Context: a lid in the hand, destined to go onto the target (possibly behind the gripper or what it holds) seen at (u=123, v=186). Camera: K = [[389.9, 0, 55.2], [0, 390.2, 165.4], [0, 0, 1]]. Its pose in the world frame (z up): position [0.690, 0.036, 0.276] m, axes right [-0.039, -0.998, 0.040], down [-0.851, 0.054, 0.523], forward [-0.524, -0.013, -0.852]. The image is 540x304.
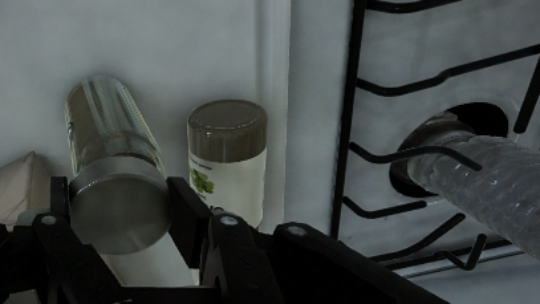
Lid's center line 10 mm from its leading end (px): (119, 214)
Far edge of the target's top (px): (133, 218)
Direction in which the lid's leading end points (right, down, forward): [-0.02, -0.55, 0.84]
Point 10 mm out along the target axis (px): (128, 200)
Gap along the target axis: 7 mm
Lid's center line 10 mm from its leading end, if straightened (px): (120, 213)
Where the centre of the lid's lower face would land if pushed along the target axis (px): (113, 189)
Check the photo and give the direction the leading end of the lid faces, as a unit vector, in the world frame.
[0.03, -0.02, -1.00]
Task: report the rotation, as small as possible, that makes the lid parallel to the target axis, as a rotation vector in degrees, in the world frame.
[1, 2, 0]
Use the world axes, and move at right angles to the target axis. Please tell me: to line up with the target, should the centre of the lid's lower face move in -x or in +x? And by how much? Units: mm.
+x, 1 mm
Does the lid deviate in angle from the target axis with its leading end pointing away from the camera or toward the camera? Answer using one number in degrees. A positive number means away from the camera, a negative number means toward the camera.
-1
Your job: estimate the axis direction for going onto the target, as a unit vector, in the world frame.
[0.00, 0.00, -1.00]
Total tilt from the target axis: 2°
